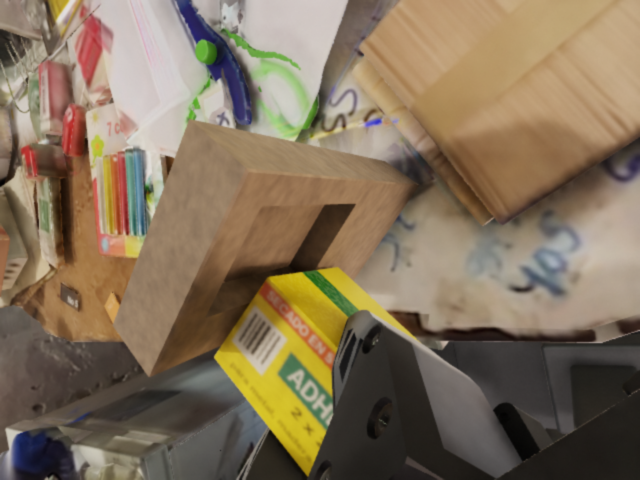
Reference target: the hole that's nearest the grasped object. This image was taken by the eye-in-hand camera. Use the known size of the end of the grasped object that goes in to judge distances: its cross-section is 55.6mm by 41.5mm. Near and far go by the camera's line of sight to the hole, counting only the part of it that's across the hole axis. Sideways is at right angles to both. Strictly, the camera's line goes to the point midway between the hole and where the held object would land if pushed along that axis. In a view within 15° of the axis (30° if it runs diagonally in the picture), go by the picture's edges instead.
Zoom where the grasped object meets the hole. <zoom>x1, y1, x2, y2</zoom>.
<zoom>80, 90, 450, 460</zoom>
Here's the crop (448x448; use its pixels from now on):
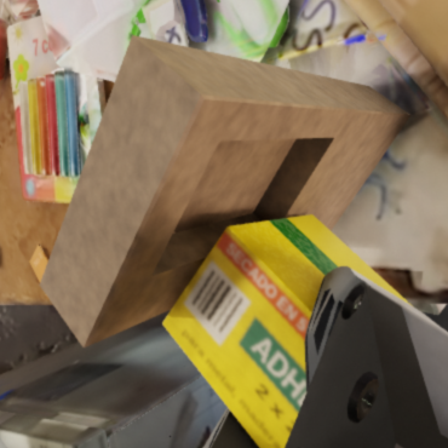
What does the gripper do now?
Twist the grasped object 7 degrees counterclockwise, as seen from its rear end. Shift the grasped object 16.5 mm up in the image and 30.2 mm toward the camera. Then slide it straight in.
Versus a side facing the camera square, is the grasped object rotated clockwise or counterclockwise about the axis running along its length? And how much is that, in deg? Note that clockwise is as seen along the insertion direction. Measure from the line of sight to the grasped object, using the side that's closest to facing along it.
Counterclockwise, 30 degrees
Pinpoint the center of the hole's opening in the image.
(253,198)
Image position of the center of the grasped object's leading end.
(243,261)
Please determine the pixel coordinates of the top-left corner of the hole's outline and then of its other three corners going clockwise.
(219,140), (334,137), (274,233), (150,276)
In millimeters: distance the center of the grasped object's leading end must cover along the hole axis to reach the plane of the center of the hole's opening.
1.0 mm
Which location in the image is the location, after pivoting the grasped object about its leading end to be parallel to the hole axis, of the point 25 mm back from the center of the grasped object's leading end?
(293,312)
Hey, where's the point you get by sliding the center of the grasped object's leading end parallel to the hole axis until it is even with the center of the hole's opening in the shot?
(241,259)
